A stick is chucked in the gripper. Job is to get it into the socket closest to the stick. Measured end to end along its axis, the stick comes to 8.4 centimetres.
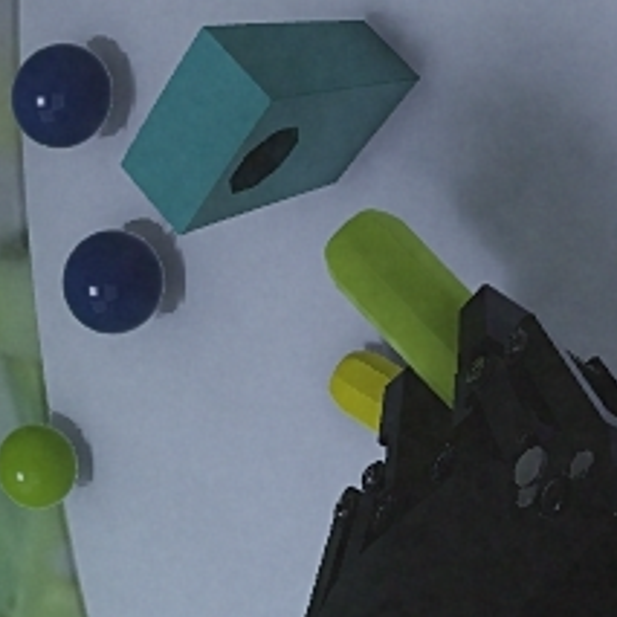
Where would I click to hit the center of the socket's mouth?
[264, 160]
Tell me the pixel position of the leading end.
[347, 230]
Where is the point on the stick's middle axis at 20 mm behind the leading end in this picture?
[411, 298]
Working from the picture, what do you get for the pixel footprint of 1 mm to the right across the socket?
4.5
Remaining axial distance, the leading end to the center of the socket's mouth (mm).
25.7 mm
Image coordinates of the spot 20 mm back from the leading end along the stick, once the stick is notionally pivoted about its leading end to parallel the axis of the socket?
[410, 298]
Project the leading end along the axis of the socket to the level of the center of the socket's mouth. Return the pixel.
[270, 147]
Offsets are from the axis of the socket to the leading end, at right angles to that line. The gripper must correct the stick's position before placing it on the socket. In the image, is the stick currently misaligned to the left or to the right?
To the right
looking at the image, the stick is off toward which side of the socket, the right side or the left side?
the right side
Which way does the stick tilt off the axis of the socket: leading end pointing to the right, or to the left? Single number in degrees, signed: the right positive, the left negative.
-0.6
